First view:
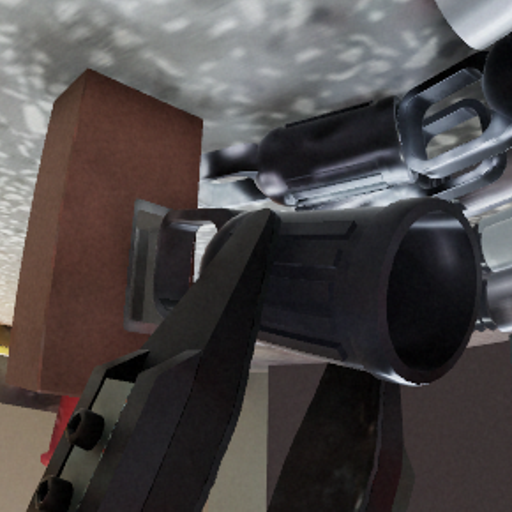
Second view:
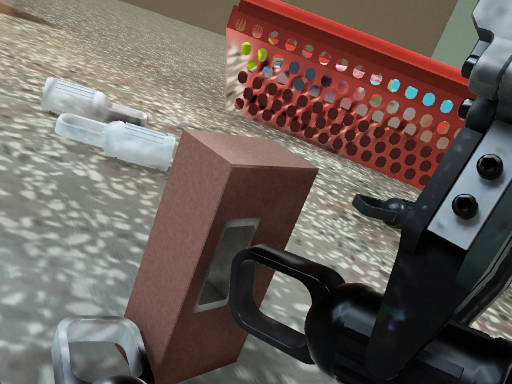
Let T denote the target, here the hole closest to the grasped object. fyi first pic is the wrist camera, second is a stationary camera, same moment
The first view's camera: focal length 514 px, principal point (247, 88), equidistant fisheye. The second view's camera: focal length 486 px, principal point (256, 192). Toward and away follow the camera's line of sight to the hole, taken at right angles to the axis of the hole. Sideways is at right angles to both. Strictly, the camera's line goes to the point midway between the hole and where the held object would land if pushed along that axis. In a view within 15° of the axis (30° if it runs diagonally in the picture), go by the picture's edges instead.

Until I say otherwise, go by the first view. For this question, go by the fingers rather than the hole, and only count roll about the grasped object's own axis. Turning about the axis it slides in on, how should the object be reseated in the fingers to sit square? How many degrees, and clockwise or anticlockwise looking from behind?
27 degrees clockwise
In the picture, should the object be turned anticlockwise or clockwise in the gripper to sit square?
clockwise
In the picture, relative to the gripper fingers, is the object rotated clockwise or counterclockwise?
It's rotated counterclockwise.
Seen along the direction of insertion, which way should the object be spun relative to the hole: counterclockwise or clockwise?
It should be spun clockwise.
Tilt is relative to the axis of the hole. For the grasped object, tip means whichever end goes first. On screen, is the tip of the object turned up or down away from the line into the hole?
up
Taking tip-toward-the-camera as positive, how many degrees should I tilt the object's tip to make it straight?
10 degrees
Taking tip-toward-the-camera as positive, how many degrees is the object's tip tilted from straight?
-10 degrees
